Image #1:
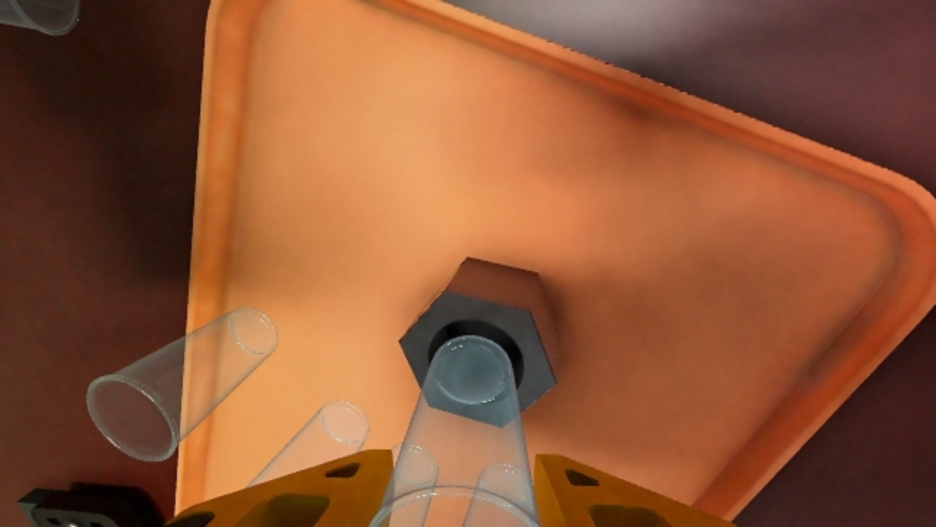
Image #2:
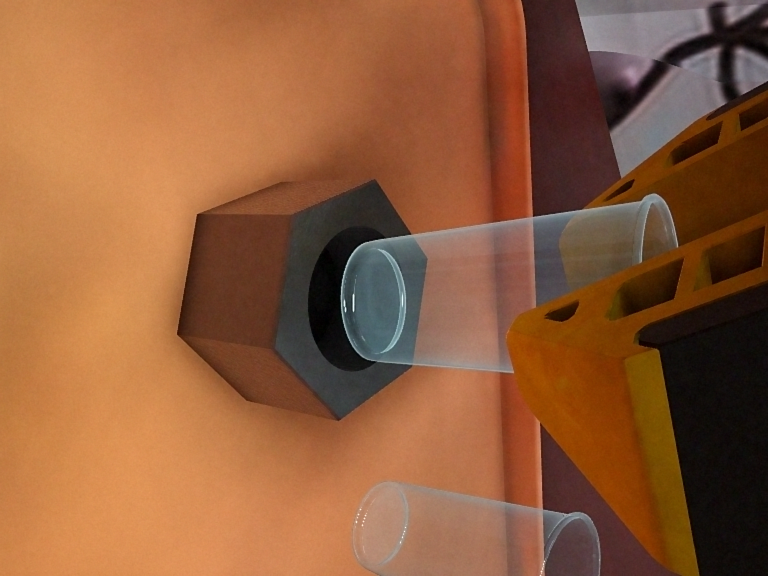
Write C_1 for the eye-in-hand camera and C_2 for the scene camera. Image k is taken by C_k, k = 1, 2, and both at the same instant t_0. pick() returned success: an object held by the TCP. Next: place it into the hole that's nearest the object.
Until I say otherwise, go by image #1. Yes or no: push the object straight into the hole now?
No. Swing the object's rear end 10° left and 4° to the far side, pivoting on its leading end. Then guide it straight in.
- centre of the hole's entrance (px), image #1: (475, 363)
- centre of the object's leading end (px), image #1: (471, 371)
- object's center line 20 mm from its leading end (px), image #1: (467, 419)
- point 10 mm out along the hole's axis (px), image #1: (467, 383)
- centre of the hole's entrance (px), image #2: (359, 298)
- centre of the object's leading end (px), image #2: (373, 301)
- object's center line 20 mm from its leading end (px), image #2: (466, 298)
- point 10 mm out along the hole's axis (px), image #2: (398, 302)
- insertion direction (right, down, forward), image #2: [-0.77, -0.06, 0.63]
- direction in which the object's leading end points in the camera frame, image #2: [-0.86, 0.04, 0.51]
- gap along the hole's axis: 3.8 mm
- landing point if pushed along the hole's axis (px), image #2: (358, 299)
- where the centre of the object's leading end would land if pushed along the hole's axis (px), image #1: (474, 363)
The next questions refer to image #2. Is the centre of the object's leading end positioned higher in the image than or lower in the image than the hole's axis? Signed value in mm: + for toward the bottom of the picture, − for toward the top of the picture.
0.2
